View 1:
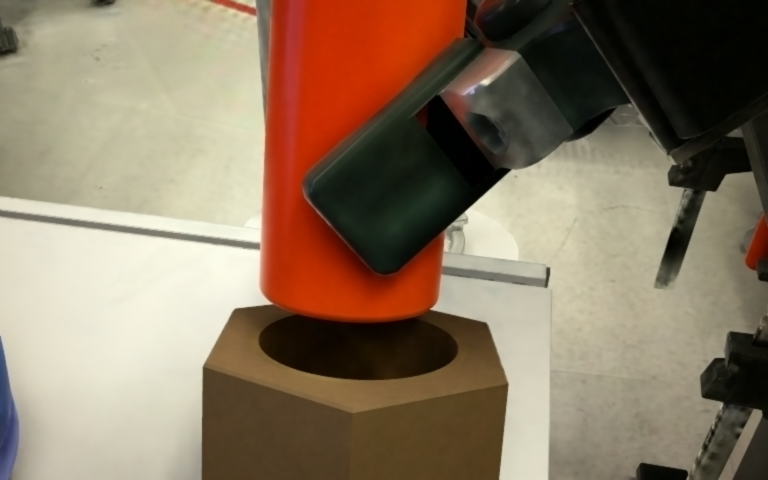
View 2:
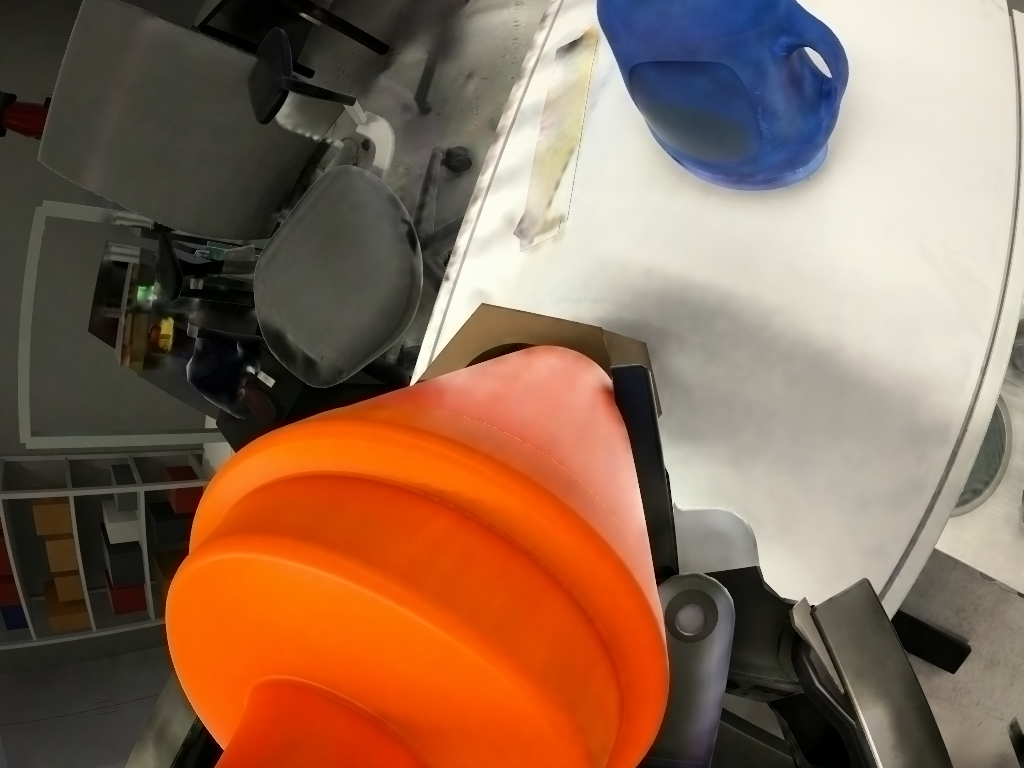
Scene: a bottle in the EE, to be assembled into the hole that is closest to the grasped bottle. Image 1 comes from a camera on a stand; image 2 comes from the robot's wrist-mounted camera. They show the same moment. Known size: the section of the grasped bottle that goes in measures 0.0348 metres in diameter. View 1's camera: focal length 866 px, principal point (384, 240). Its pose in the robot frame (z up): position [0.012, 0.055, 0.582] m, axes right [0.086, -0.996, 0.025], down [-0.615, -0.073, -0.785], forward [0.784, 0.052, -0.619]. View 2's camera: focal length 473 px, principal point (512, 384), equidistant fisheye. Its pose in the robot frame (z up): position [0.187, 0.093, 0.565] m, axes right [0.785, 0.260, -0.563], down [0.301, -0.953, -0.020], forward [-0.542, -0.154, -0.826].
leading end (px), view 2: (548, 420)
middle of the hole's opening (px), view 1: (358, 340)
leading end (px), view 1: (348, 295)
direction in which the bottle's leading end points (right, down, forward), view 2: [0.19, -0.12, 0.97]
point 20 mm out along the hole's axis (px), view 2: (502, 435)

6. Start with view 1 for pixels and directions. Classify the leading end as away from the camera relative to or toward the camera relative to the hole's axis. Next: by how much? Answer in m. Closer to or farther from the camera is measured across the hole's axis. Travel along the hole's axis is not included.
0.008 m away

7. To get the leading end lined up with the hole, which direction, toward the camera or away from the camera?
toward
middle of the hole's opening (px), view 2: (519, 418)
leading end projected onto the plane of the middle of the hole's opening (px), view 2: (551, 415)
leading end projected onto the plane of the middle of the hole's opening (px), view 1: (347, 326)
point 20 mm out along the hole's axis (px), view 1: (364, 237)

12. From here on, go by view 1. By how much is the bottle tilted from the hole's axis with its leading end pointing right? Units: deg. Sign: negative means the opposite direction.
-1
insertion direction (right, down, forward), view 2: [0.18, -0.11, 0.98]
